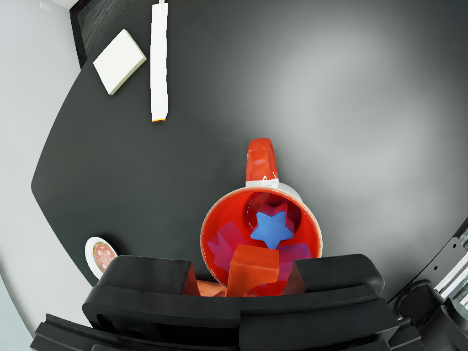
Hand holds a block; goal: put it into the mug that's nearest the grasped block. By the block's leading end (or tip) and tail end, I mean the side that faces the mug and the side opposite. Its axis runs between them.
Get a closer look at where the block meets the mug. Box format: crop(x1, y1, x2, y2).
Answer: crop(90, 61, 380, 351)
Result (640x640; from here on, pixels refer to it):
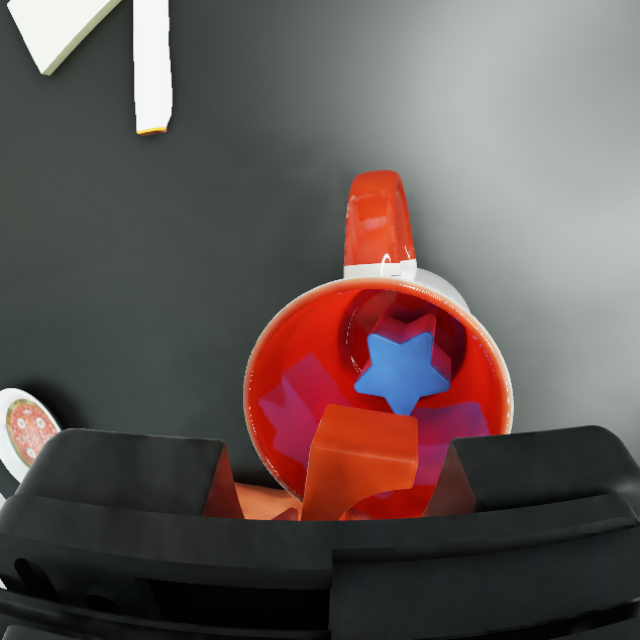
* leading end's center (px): [358, 487]
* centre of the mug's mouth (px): [372, 415]
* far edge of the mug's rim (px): [334, 513]
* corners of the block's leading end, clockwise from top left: [326, 401], [418, 415], [386, 558], [306, 545]
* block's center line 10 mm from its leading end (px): [355, 503]
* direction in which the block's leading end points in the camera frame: [0.17, -0.11, 0.98]
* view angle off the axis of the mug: 24°
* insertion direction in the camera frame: [0.25, -0.08, 0.96]
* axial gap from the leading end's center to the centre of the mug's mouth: 2.0 mm
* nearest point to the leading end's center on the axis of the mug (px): [371, 417]
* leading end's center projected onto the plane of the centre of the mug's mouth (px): [359, 484]
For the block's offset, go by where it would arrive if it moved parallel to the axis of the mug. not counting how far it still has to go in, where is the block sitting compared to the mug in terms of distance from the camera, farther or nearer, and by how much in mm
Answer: farther, 26.5 mm
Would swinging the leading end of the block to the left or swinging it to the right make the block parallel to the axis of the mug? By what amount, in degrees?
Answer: right, 5°
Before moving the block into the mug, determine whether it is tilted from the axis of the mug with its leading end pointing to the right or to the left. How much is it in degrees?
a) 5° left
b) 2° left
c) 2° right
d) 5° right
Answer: a
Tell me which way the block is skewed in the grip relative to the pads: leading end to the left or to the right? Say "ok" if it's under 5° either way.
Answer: right
